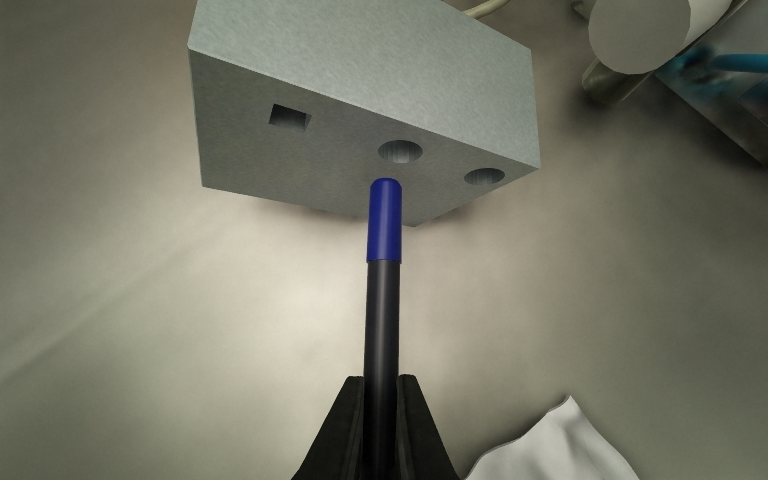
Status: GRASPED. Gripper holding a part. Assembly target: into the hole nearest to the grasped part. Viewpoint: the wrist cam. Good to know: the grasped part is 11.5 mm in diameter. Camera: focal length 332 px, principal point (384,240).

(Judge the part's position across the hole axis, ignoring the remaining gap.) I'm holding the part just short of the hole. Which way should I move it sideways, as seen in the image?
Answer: Right.

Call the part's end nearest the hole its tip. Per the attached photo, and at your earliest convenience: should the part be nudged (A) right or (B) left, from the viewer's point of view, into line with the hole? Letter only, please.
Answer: A

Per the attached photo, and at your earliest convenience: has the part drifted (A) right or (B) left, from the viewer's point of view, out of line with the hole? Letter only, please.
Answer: B

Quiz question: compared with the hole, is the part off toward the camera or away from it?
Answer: Away from it

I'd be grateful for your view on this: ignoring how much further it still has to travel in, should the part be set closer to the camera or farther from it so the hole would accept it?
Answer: closer
